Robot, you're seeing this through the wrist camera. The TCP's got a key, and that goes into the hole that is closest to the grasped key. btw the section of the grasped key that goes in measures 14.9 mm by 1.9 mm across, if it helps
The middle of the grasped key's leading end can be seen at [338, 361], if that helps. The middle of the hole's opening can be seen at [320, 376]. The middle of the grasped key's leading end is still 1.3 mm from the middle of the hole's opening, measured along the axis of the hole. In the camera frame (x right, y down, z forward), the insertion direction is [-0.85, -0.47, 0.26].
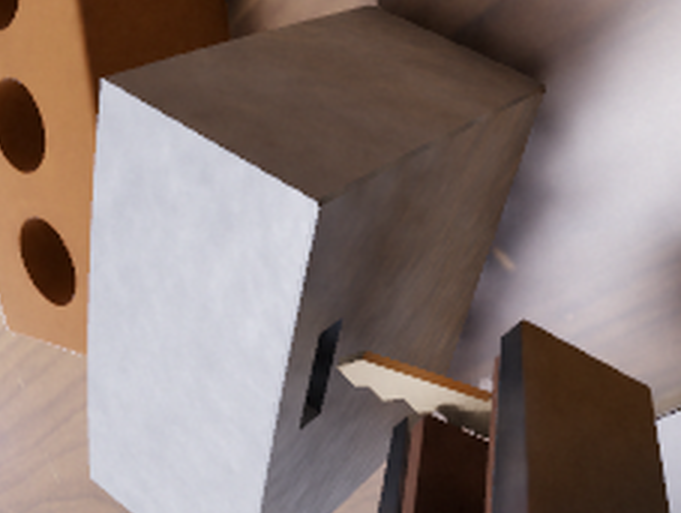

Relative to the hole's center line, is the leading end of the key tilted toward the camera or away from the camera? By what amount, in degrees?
Toward, 18°
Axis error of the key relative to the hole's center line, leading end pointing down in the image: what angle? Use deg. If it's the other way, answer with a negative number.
13
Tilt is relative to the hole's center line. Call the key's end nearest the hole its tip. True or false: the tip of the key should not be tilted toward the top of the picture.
False
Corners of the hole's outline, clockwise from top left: [319, 334], [343, 316], [320, 413], [298, 431]
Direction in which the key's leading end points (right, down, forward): [-0.94, -0.33, -0.09]
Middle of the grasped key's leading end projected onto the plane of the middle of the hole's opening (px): [331, 356]
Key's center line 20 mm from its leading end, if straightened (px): [461, 437]
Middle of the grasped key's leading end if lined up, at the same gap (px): [327, 381]
